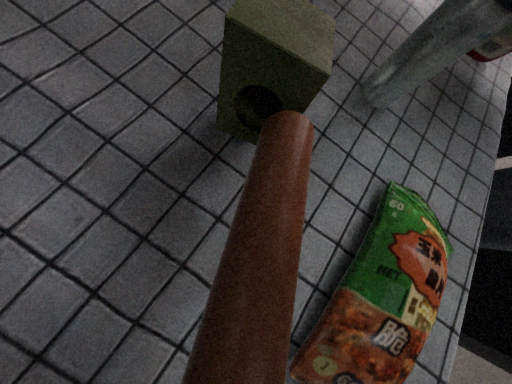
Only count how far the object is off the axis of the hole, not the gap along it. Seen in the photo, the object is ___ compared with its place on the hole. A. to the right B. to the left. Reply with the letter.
A
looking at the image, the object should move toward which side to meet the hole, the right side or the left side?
the left side
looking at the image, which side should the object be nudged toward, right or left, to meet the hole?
left
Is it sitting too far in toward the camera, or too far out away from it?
Too far in toward the camera
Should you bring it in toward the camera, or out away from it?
Out away from it
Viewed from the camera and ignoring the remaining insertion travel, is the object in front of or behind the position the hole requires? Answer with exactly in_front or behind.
in_front
